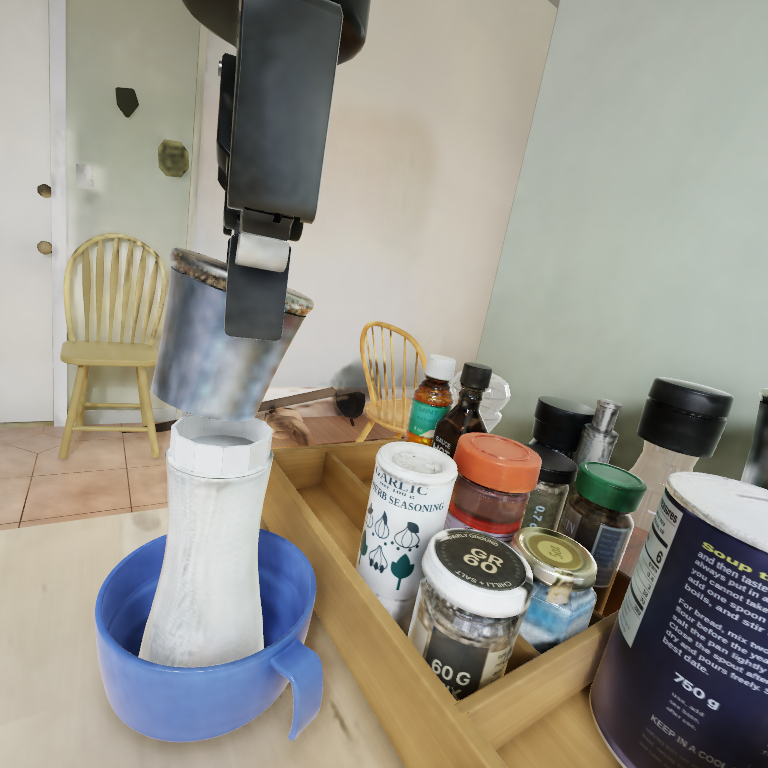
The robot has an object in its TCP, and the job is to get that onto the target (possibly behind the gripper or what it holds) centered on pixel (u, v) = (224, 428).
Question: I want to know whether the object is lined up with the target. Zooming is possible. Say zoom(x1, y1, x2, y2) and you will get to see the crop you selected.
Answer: zoom(50, 270, 270, 490)
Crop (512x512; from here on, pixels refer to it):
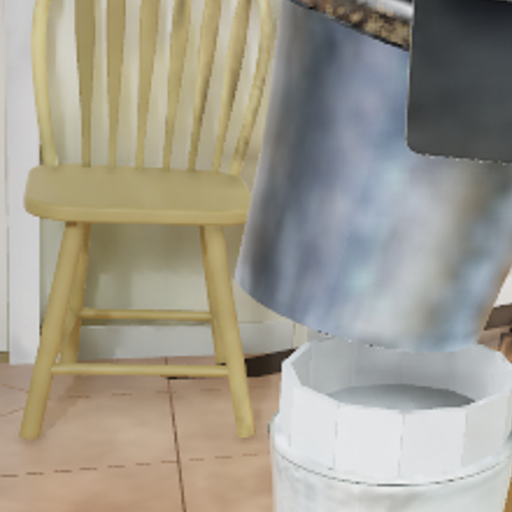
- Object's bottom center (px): [363, 302]
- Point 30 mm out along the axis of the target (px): [419, 222]
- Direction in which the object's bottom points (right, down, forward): [-0.37, 0.92, 0.15]
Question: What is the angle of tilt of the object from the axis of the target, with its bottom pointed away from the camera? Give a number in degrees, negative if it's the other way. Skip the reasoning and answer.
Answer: -1
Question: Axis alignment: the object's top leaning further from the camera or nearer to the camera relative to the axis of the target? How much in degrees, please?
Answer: 1° further
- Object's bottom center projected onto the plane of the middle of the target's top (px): [360, 343]
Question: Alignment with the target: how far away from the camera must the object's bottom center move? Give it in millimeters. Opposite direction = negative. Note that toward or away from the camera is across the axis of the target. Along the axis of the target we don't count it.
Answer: -12.2
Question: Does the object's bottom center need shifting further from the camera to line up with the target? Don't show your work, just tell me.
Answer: No
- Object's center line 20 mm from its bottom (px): [393, 212]
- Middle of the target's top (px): [405, 367]
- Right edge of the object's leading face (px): [480, 332]
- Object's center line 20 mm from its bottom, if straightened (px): [371, 208]
